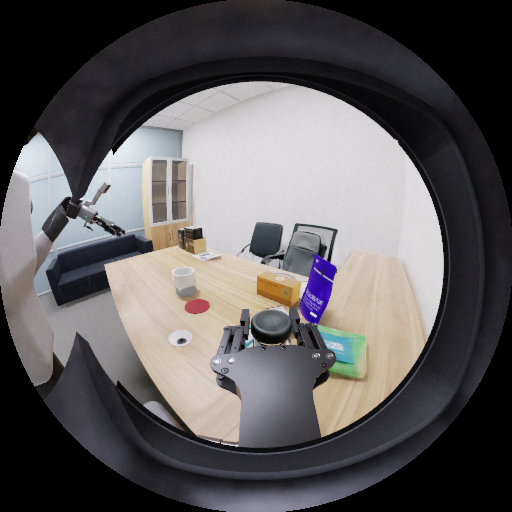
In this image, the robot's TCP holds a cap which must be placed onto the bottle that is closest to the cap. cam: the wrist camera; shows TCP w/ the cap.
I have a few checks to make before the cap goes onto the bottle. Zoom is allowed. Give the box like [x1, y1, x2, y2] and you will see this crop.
[230, 290, 330, 390]
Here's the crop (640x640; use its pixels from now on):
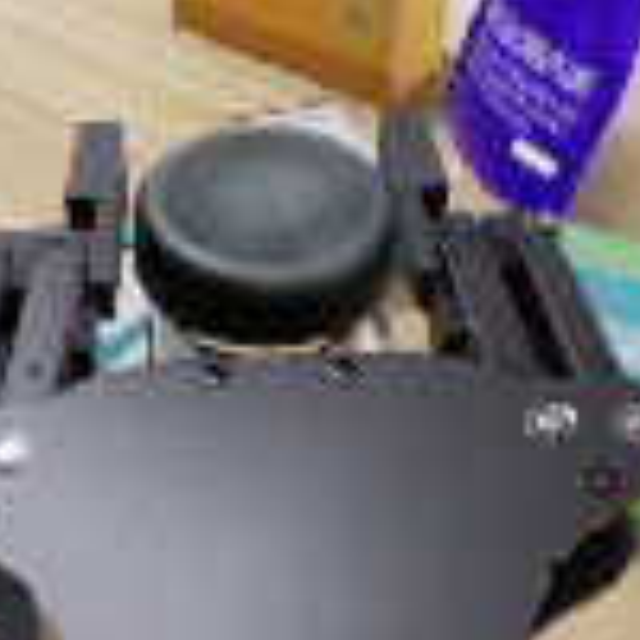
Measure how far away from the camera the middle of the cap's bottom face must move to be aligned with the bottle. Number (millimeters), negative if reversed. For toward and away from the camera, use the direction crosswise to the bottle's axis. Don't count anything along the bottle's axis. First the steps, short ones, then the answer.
Leading end at (263, 254), bottle at (262, 286)
Gap along the axis ≈ 8.5 mm
Pushed straight on, it lands at (260, 292)
Its miss has a component of 6.3 px towards the camera
Scale that way ≈ 4.14 px/mm
Offset = 6.3 / 4.14 = 1.5 mm
Answer: 1.5
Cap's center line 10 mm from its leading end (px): (267, 208)
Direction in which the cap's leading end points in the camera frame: [-0.01, 0.94, 0.34]
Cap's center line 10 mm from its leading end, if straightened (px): (267, 207)
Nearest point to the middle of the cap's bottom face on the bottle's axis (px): (266, 248)
